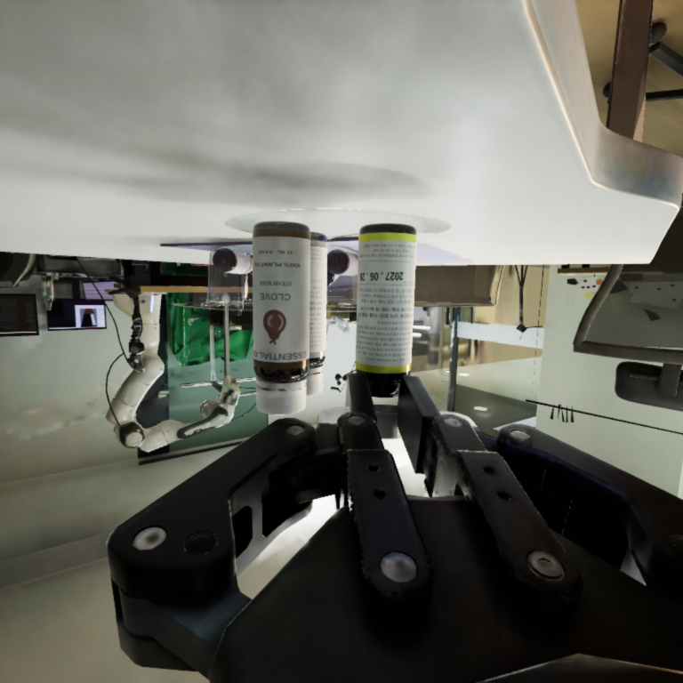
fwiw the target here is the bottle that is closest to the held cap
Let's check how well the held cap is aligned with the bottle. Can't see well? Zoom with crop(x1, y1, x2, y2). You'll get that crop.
crop(330, 350, 430, 450)
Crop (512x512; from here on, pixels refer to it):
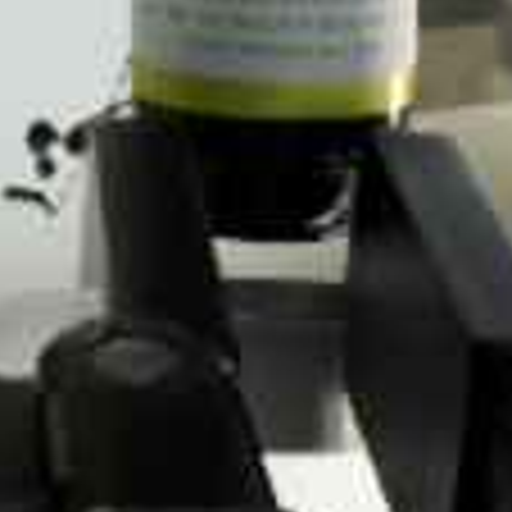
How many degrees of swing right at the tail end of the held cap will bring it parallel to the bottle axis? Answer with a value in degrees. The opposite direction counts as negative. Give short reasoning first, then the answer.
Leading end at [242, 279]
10 mm back along its center line: [239, 400]
If it were straight, that would be at [238, 393]
The difference has a component of 1.5 px right
At about 11.79 px/mm, that's 1.5 / 11.79 = 0.1 mm
Its tail end leans asin(0.1 / 10) = 1° that way, so its leading end points left
=> -1
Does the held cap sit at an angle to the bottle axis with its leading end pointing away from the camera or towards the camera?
Away
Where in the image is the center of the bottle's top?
[265, 217]
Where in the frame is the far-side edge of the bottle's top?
[265, 194]
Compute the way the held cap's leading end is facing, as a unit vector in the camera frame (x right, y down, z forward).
[0.04, -0.99, 0.16]
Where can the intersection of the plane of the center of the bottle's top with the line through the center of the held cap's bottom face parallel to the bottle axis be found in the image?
[244, 218]
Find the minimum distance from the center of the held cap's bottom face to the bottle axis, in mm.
1.8
